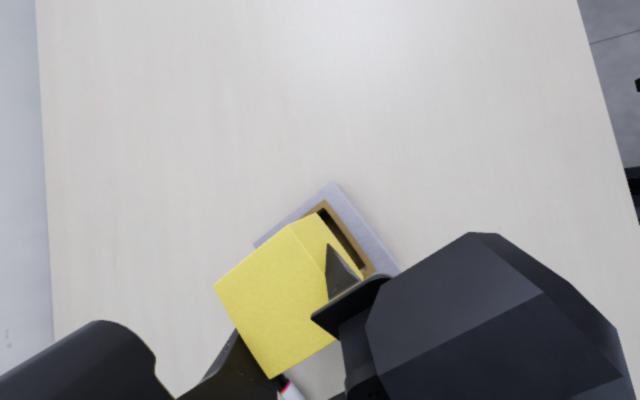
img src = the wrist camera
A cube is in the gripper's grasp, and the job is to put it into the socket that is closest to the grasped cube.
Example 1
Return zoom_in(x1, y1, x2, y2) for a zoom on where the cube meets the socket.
zoom_in(230, 140, 440, 350)
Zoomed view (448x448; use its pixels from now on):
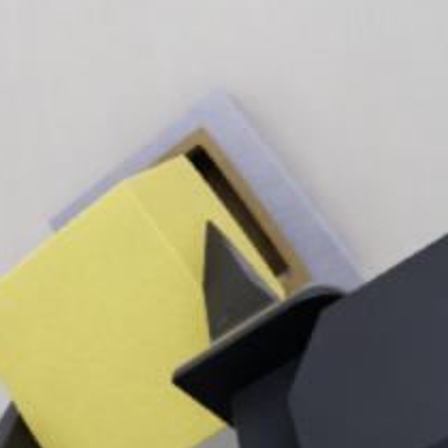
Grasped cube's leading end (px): (169, 268)
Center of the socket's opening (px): (184, 251)
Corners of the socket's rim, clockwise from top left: (85, 231), (200, 142), (297, 274), (168, 361)
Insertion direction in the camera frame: [0.26, 0.04, 0.96]
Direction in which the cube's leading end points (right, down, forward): [0.22, -0.06, 0.97]
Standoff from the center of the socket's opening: 14.8 mm
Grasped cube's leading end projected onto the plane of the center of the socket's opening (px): (181, 258)
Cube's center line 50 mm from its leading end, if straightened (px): (110, 316)
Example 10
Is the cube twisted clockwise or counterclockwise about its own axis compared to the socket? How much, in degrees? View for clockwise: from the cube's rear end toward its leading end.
0°
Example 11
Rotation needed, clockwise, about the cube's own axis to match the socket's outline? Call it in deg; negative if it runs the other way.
0
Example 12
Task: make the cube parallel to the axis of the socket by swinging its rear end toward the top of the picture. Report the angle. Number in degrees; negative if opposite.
6
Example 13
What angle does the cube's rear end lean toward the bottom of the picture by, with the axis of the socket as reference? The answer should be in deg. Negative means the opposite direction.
6
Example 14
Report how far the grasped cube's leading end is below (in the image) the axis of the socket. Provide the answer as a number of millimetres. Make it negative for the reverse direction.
2.8
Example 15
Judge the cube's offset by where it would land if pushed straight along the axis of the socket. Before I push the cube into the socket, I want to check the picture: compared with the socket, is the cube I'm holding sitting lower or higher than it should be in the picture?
lower
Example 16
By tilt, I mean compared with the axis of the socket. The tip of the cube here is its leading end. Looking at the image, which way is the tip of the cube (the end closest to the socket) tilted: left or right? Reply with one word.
left
